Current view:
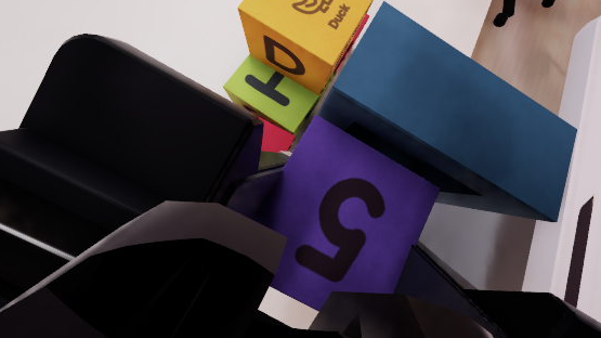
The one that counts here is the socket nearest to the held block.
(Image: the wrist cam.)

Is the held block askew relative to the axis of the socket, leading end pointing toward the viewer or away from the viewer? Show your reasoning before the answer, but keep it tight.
If it were straight, the held block would be seen about 78° from end-on
It's seen about 82° from end-on
Its tail end leans 82 - 78 = 4° away from the viewer, so its leading end points toward the viewer
Final answer: Toward
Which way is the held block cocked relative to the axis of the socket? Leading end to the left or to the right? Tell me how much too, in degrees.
Right, 1°
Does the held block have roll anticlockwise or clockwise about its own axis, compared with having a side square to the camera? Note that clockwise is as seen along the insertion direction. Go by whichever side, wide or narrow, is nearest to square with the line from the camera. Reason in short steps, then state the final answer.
Across its leading end, its midline runs from (310, 123) to (409, 182)
Square to the camera, that would run from (311, 126) to (414, 182)
So it's rolled about 12° clockwise
Final answer: Clockwise
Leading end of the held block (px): (361, 153)
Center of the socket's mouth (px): (391, 163)
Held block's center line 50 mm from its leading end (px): (300, 268)
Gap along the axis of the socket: 2.3 mm
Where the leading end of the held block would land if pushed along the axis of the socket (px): (363, 149)
